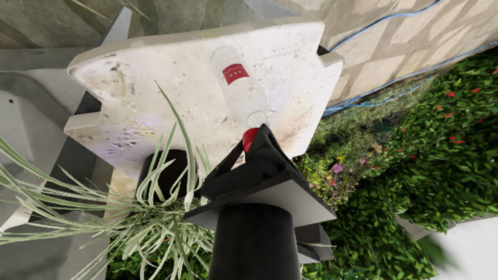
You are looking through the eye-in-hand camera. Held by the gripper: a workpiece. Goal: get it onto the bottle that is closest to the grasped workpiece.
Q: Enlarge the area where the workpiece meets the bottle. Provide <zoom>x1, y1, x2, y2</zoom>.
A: <zoom>180, 80, 280, 180</zoom>
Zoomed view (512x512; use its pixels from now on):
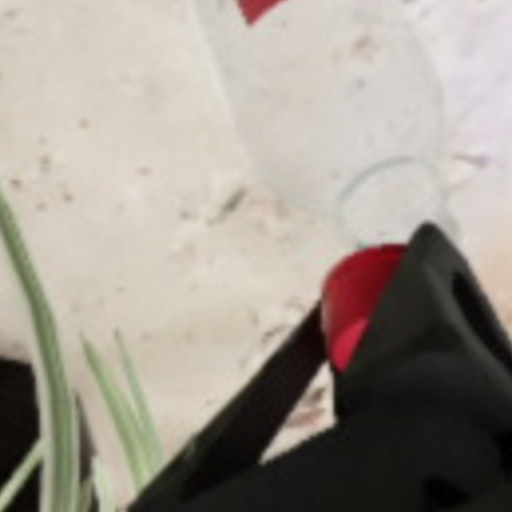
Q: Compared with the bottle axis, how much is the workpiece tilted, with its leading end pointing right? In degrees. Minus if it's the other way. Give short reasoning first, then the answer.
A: Leading end at [385, 287]
10 mm back along its center line: [391, 321]
If it were straight, that would be at [400, 319]
The difference has a component of 9.1 px left
At about 4.28 px/mm, that's 9.1 / 4.28 = 2.1 mm
Its back end leans asin(2.1 / 10) = 12° that way, so its leading end points right
So: +12
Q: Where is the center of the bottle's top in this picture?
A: [414, 250]
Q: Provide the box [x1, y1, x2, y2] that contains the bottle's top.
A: [367, 213, 460, 284]
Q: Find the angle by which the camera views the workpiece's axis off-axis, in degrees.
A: 52
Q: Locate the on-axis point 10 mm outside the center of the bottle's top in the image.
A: [430, 279]
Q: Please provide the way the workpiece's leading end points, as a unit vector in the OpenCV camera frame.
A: [-0.11, -0.80, 0.60]
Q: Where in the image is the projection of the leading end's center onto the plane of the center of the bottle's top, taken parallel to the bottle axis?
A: [371, 258]
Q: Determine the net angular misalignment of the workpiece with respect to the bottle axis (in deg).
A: 13
